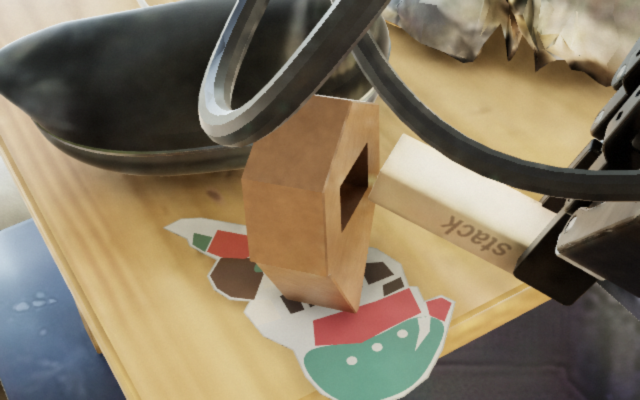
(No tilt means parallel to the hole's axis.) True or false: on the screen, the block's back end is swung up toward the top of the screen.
False
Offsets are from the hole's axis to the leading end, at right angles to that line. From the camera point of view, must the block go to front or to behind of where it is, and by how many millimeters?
To front, 12.2 mm
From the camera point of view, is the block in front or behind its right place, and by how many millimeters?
Behind, 12.2 mm
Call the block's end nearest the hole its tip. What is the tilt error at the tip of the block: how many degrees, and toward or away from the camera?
10.9° toward the camera
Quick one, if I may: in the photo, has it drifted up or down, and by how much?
Up, 8.7 mm
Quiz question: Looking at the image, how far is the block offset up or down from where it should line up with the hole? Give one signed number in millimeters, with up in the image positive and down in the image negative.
+8.7 mm
